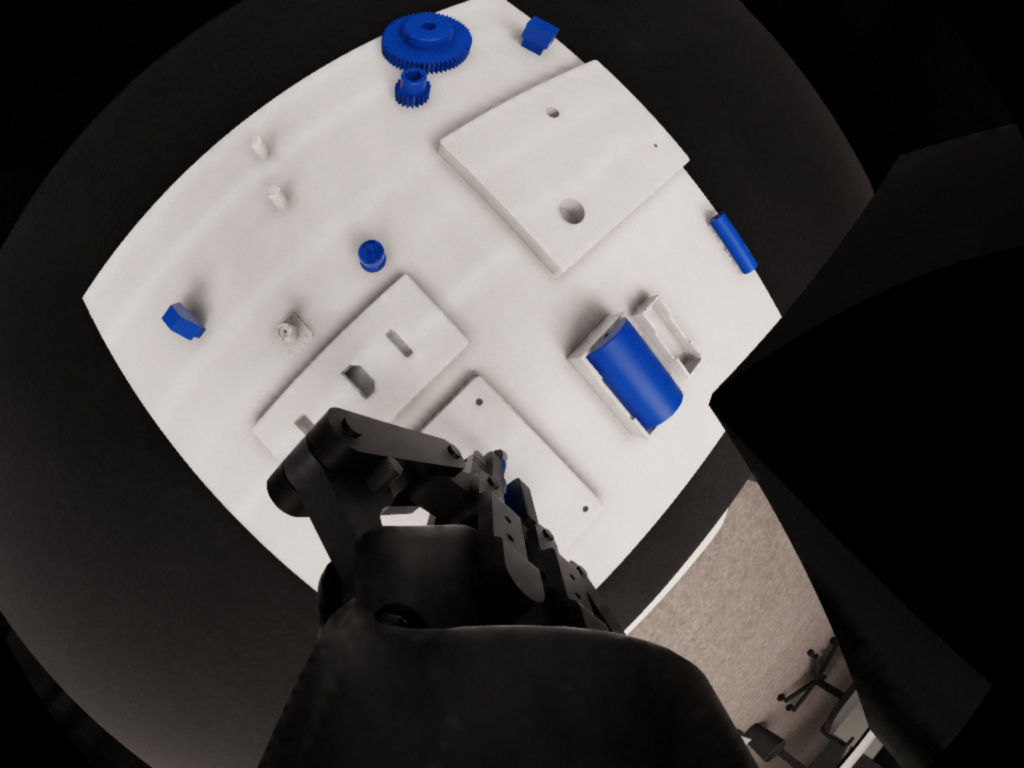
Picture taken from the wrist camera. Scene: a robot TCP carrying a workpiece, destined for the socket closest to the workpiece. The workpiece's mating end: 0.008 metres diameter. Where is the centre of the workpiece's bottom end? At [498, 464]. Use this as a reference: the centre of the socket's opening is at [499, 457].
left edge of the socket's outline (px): [491, 457]
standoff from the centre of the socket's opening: 14.4 mm
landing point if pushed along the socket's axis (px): [491, 458]

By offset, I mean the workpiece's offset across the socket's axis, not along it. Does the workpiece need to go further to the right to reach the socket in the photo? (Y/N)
Y

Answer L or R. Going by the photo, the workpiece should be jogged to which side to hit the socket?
R

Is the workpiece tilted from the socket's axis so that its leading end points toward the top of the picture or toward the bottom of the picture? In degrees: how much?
Unclear from this view: somewhere between 28° up and 23° down. A closer look or another angle would help.

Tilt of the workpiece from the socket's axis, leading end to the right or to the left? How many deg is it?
Unclear from this view: probably between 14° left and 37° right. A closer look or another angle would help.
